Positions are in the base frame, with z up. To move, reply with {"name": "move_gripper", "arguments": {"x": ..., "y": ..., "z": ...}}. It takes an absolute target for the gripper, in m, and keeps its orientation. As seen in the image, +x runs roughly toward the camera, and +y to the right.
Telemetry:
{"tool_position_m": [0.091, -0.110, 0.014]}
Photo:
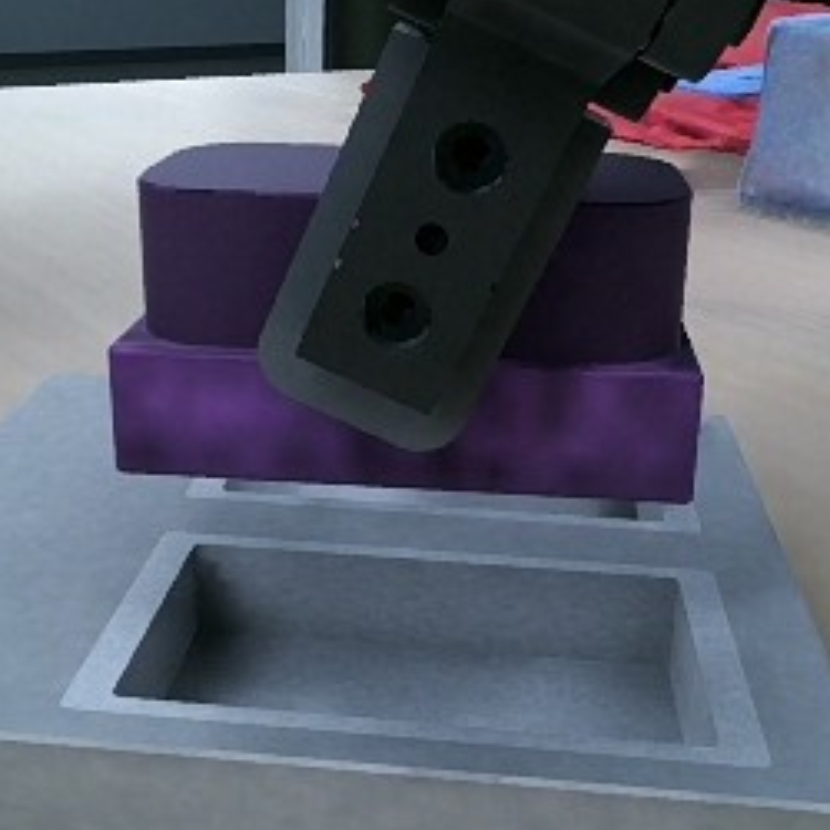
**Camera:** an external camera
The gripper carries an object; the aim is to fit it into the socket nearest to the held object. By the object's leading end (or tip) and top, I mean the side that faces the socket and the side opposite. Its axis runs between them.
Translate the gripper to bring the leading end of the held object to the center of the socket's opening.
{"name": "move_gripper", "arguments": {"x": 0.099, "y": -0.107, "z": -0.009}}

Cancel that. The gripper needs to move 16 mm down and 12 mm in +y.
{"name": "move_gripper", "arguments": {"x": 0.091, "y": -0.098, "z": -0.002}}
